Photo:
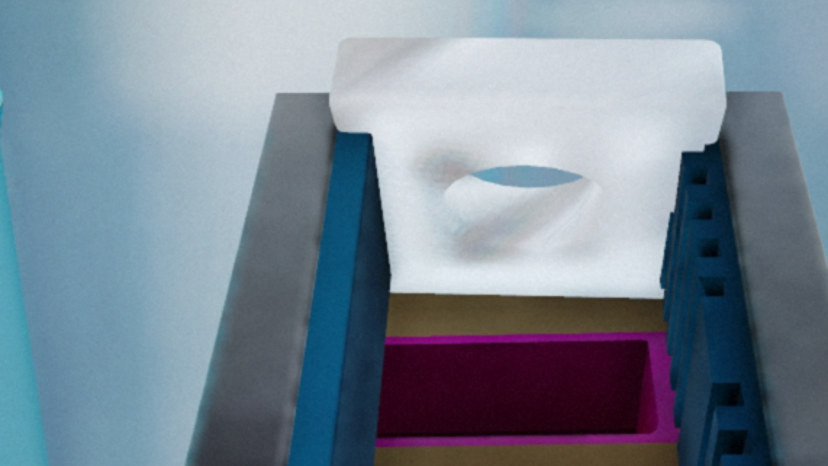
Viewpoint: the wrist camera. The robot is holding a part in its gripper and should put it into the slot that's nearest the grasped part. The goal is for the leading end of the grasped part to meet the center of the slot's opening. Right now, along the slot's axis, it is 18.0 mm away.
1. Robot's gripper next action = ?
Tilt the part's back end 6.4° away from the camera, pivoting on its leading end. Twist it 3.4° counterclockwise, as seen from its back end. Move the part 5 mm left. Then slide it straight in.
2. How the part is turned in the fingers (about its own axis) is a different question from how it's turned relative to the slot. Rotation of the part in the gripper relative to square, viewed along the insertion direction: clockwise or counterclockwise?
Clockwise
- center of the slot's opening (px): [484, 387]
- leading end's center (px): [526, 270]
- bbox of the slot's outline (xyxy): [311, 339, 660, 439]
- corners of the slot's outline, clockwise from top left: [320, 345], [647, 339], [660, 433], [311, 439]
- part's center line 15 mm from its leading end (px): [526, 176]
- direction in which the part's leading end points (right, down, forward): [0.04, 0.62, 0.79]
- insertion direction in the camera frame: [0.03, 0.70, 0.71]
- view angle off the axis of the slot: 36.5°
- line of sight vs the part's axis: 35.3°
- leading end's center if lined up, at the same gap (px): [482, 280]
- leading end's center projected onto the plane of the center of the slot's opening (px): [524, 378]
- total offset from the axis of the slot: 5 mm
